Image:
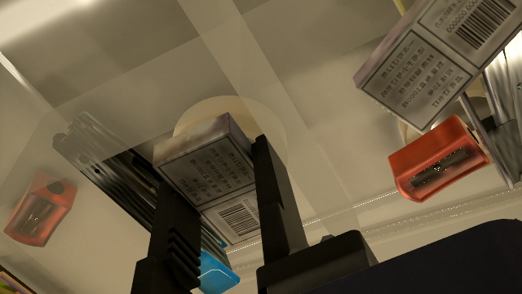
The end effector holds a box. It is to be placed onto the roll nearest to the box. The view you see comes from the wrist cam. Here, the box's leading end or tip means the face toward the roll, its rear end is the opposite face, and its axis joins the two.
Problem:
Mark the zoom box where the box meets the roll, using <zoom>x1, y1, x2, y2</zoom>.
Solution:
<zoom>120, 0, 380, 260</zoom>
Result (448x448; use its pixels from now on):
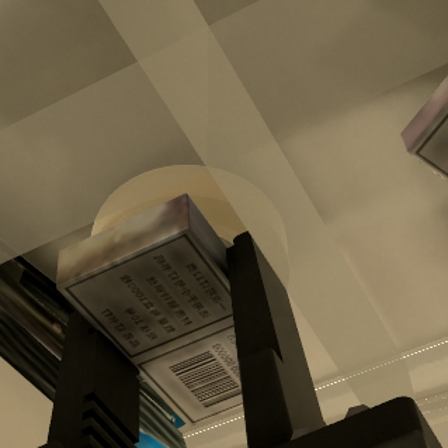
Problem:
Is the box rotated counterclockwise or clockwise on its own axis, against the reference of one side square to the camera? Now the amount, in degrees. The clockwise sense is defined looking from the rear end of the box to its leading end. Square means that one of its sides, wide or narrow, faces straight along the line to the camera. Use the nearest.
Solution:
Counterclockwise, 27°
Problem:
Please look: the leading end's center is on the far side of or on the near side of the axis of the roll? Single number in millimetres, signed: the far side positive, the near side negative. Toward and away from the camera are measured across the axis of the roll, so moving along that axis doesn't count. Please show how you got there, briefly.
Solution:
Leading end at [187, 301], roll at [188, 279]
Gap along the axis ≈ 19.0 mm
Pushed straight on, it lands at [188, 244]
Its miss has a component of 34.5 px to the near side
Scale that way ≈ 3.39 px/mm
Offset = 34.5 / 3.39 = 10.2 mm
Answer: -10.2
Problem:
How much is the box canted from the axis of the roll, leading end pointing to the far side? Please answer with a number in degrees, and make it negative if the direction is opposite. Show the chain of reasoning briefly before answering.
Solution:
If it were straight, the box would be seen about 42° from end-on
It's seen about 46° from end-on
Its rear end leans 46 - 42 = 4° to the far side, so its leading end points to the near side
Answer: -4
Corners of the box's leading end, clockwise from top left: [57, 250], [186, 191], [300, 346], [187, 391]
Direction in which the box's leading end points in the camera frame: [-0.09, -0.68, 0.73]
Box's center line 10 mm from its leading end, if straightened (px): [186, 335]
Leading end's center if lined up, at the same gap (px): [187, 336]
